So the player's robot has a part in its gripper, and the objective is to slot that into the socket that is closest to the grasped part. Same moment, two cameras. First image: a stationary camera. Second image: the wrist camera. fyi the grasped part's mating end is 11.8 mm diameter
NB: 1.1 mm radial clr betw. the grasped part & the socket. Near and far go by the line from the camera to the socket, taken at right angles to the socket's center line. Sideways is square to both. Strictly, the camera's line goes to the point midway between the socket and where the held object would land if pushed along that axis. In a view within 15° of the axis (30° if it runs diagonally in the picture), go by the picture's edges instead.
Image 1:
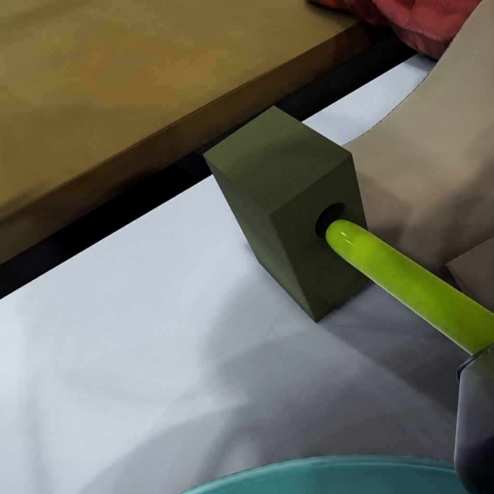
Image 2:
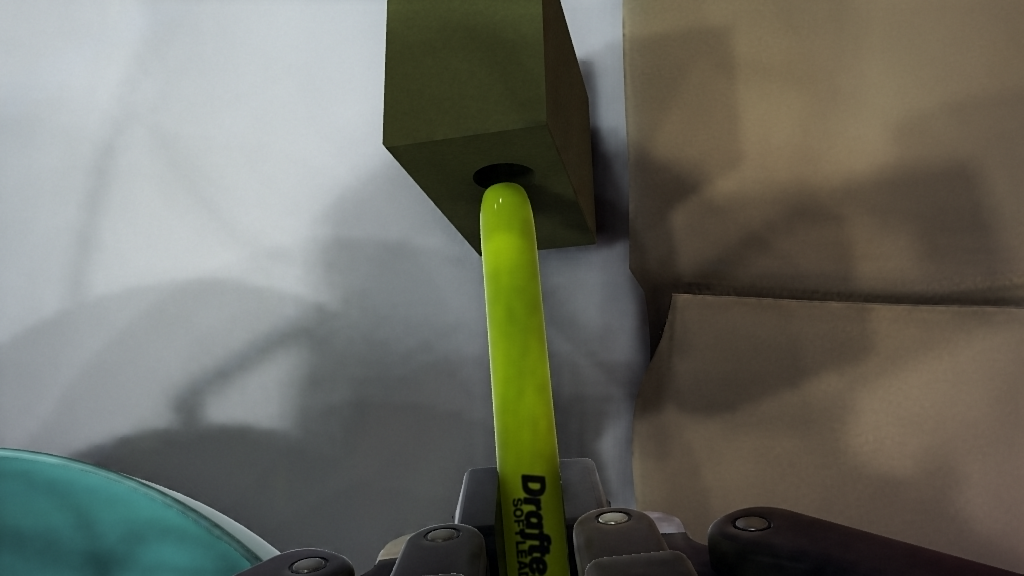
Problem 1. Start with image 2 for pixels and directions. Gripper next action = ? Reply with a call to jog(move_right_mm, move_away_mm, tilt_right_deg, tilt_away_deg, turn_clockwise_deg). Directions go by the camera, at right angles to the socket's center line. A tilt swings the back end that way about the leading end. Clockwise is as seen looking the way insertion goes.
jog(0.3, -2.9, -4, 1, 0)
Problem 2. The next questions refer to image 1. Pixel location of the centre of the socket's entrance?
(331, 220)
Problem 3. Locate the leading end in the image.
(333, 229)
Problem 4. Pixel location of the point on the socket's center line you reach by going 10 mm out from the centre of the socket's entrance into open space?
(351, 236)
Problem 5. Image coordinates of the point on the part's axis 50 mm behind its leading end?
(460, 317)
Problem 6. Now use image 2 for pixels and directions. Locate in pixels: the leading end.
(504, 189)
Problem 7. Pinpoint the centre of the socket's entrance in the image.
(505, 177)
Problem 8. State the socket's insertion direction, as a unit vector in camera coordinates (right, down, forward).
[-0.02, -0.95, 0.30]
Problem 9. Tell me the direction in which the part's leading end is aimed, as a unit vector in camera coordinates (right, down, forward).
[-0.09, -0.95, 0.31]
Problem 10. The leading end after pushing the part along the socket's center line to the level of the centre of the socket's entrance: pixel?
(503, 183)
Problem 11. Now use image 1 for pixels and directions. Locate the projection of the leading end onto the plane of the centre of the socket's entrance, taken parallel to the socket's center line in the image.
(331, 227)
